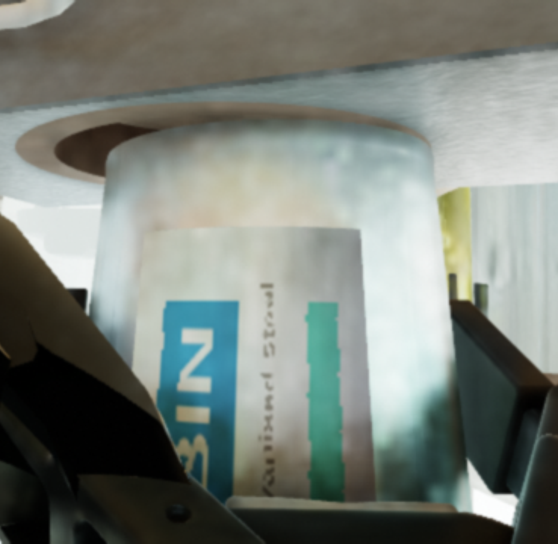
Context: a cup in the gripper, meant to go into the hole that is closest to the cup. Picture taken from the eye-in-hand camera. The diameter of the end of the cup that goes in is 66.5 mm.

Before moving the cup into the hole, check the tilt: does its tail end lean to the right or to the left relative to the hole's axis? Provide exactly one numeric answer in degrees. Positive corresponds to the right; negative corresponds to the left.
0

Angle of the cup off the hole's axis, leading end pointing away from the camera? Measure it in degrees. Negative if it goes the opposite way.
1

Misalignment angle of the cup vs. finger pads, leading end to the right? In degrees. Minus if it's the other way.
0

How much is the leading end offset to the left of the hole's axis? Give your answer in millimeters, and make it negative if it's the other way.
-9.6
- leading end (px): (264, 161)
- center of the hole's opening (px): (217, 159)
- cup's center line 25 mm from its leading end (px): (263, 283)
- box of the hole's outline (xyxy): [53, 115, 387, 188]
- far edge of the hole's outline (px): (221, 188)
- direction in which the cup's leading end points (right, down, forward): [0.02, -1.00, 0.08]
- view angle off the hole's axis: 78°

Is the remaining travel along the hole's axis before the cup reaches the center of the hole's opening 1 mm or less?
yes
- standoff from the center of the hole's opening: 0.7 mm
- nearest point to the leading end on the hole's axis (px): (217, 162)
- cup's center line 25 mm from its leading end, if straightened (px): (262, 283)
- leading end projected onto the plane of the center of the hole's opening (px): (264, 158)
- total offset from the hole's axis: 9.6 mm
